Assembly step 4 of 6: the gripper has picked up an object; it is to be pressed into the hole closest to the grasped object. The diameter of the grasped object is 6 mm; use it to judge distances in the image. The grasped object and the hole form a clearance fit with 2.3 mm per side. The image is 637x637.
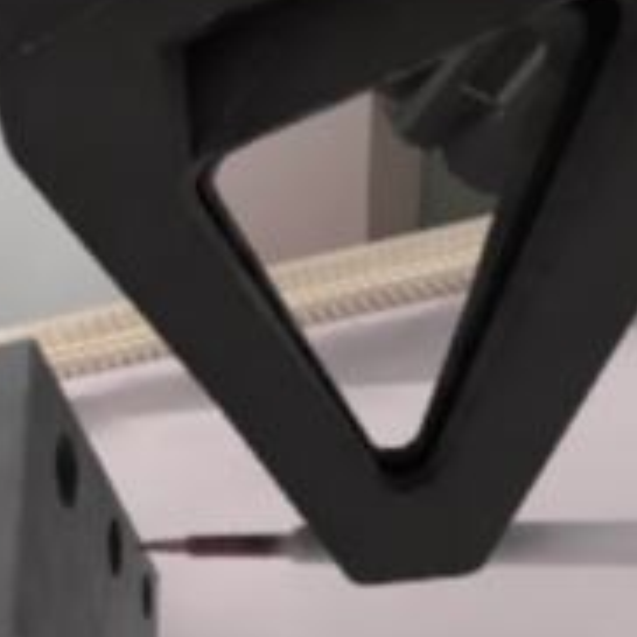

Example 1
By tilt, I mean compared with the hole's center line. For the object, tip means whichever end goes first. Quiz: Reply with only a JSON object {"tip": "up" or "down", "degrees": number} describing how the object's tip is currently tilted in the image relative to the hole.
{"tip": "up", "degrees": 3}
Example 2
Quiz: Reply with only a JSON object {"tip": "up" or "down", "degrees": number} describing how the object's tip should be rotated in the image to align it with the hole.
{"tip": "down", "degrees": 3}
